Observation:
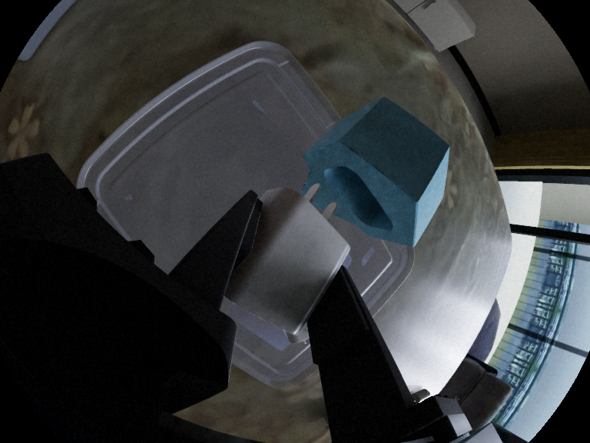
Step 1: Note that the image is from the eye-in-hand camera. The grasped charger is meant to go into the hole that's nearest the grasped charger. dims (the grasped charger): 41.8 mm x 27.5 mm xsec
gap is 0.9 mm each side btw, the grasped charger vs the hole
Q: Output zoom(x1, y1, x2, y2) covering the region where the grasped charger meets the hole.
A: zoom(140, 60, 470, 390)
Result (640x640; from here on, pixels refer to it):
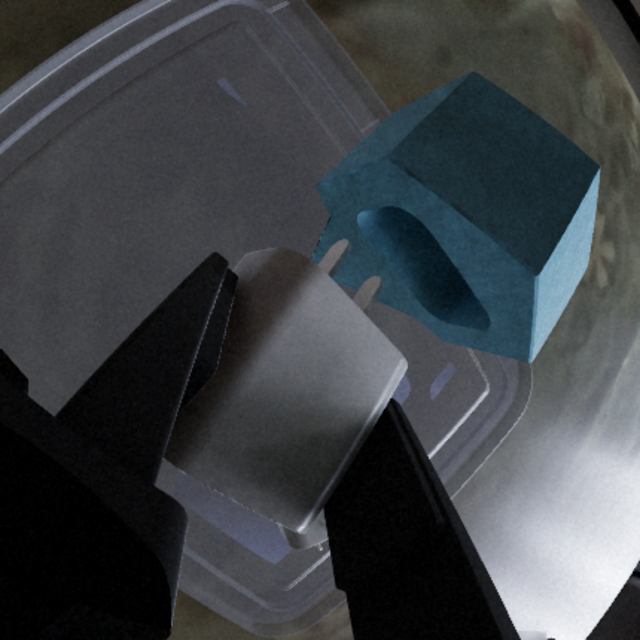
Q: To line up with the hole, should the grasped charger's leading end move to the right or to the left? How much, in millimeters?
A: Right, 13.6 mm
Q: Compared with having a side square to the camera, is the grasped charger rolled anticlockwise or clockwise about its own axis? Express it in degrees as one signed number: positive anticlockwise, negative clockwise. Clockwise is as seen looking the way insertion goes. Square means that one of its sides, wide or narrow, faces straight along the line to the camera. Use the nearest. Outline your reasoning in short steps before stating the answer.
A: Across its leading end, its midline runs from [344, 238] to [379, 279]
Square to the camera, that would run from [337, 243] to [387, 276]
So it's rolled about 31° clockwise
So: -31
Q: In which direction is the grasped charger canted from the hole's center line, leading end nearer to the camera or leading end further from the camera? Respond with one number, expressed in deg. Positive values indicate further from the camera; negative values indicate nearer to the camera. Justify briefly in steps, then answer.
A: If it were straight, the grasped charger would be seen about 69° from end-on
It's seen about 62° from end-on
Its tail end leans 69 - 62 = 7° nearer to the camera, so its leading end points further from the camera
So: 7
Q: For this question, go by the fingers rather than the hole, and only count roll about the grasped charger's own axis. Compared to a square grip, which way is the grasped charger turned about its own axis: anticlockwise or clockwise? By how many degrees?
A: Clockwise, 10°
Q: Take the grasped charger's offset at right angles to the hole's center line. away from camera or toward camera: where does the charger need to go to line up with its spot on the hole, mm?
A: away from camera, 10.4 mm
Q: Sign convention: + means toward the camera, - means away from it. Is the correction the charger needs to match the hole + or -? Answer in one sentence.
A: The correction is -.
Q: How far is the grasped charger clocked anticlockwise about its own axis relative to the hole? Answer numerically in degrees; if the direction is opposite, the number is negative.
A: -7
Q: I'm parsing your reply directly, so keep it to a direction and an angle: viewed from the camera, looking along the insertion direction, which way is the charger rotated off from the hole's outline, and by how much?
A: clockwise 7°
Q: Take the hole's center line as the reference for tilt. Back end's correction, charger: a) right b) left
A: b
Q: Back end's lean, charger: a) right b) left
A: a
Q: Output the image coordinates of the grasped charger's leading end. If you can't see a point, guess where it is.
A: [362, 259]
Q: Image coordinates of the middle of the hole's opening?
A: [423, 272]
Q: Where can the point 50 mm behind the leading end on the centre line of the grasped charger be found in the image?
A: [238, 445]
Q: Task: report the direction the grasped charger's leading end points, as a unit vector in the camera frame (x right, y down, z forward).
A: [0.54, -0.79, 0.30]
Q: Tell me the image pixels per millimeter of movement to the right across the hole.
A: 3.8
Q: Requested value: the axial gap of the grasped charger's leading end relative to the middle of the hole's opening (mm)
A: 12.8 mm
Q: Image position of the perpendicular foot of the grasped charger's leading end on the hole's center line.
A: [394, 307]
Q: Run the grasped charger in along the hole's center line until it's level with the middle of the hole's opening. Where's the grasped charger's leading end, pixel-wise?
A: [394, 223]
